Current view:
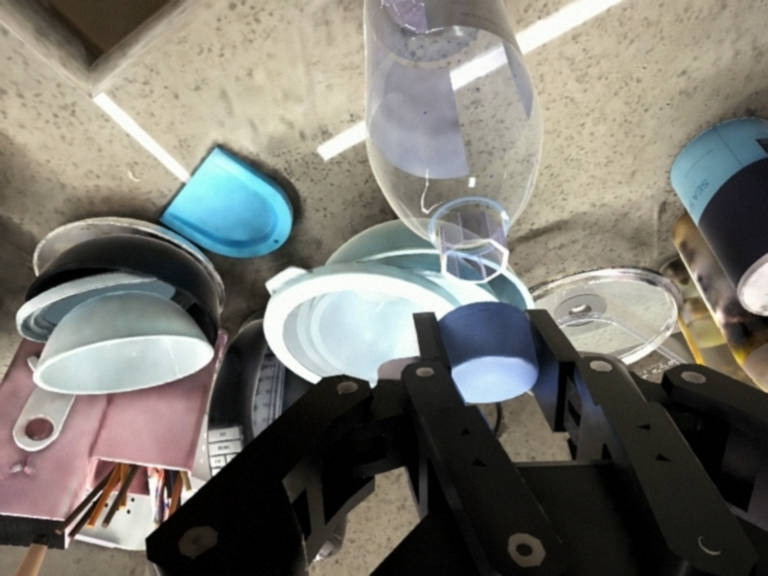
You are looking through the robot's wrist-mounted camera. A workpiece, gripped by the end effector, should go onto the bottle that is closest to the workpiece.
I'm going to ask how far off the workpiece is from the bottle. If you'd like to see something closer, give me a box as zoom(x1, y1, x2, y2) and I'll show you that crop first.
zoom(320, 190, 590, 460)
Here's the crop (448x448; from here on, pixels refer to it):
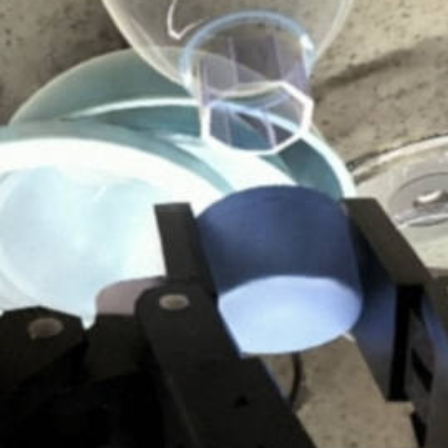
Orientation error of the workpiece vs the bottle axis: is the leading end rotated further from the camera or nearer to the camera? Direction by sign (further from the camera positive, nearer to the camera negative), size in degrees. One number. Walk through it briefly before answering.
If it were straight, the workpiece would be seen about 55° from end-on
It's seen about 56° from end-on
Its rear end leans 56 - 55 = 1° further from the camera, so its leading end points nearer to the camera
Final answer: -1
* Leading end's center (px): (266, 231)
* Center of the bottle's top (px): (256, 120)
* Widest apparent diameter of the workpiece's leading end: 159 px
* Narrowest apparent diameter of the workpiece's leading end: 88 px
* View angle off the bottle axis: 48 degrees
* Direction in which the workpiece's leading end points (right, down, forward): [-0.02, -0.77, 0.63]
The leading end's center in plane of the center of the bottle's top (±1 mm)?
No
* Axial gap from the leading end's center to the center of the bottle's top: 30.4 mm
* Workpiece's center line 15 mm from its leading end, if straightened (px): (277, 299)
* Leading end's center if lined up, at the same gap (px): (276, 235)
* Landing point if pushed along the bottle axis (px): (247, 116)
